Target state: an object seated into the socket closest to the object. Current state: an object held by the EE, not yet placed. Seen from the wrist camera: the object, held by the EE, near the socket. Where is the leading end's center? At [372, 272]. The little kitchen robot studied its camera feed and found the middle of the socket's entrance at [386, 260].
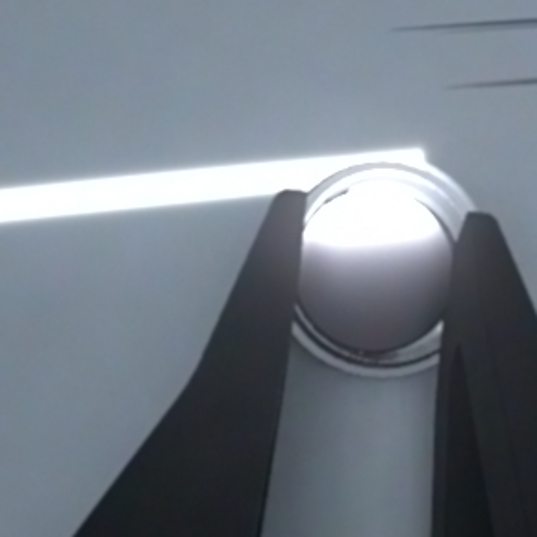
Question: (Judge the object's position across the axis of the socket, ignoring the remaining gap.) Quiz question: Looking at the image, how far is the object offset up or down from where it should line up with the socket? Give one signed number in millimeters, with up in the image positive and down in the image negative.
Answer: -1.7 mm
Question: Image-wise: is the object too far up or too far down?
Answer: Too far down
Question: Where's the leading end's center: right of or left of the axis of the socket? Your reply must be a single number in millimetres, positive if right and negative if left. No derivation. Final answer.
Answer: -2.1
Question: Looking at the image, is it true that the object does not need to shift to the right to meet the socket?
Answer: No
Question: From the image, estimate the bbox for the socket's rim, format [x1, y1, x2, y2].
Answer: [298, 174, 473, 349]
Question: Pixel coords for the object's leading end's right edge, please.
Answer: [452, 273]
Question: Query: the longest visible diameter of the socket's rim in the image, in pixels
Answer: 177 px
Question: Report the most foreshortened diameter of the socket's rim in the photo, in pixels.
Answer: 173 px
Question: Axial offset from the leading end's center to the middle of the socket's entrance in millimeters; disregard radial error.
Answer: Hard to tell from nearly end-on: roughly 0 to 12 mm. A look from the side would settle it.
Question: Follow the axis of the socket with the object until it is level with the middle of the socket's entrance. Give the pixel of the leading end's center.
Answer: [370, 274]
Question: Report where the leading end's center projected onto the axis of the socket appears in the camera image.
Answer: [389, 259]
